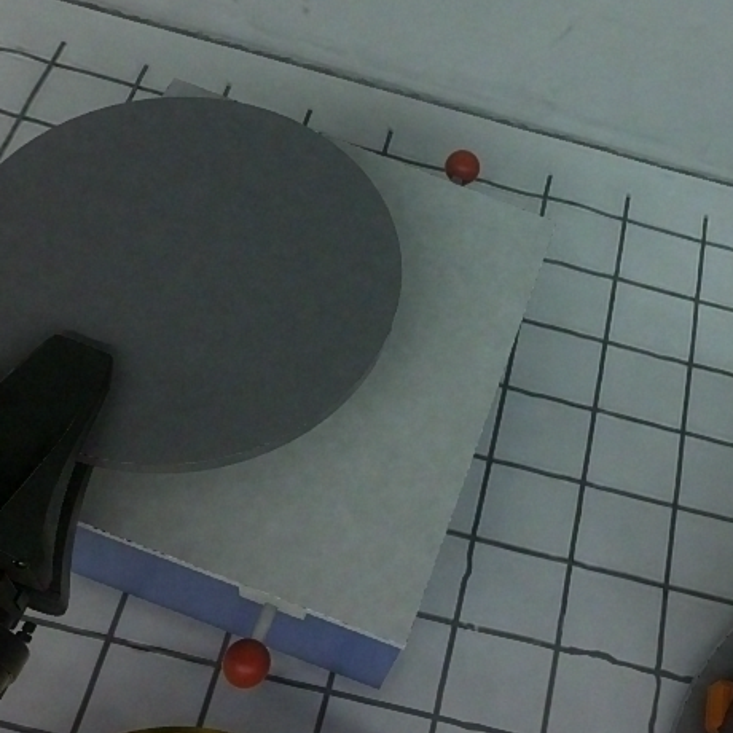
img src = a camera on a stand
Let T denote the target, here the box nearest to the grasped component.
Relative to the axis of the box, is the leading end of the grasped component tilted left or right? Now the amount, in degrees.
1° left
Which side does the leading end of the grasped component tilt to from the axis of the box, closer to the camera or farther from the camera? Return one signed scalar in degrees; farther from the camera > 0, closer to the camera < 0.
-4
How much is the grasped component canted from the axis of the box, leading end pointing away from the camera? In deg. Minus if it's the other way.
-4
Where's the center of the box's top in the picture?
[275, 326]
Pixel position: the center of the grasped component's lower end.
[183, 270]
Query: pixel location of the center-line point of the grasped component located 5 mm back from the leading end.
[183, 262]
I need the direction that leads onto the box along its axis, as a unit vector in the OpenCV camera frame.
[-0.19, 0.51, 0.84]
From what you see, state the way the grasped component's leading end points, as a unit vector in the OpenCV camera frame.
[-0.18, 0.57, 0.80]
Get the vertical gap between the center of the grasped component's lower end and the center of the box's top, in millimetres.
38
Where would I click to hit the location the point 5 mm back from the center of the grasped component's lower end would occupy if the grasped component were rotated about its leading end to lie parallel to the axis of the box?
[182, 263]
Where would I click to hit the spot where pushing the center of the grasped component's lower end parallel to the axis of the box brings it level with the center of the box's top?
[191, 320]
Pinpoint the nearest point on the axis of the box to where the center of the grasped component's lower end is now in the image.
[275, 278]
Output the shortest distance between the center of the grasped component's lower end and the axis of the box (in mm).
31
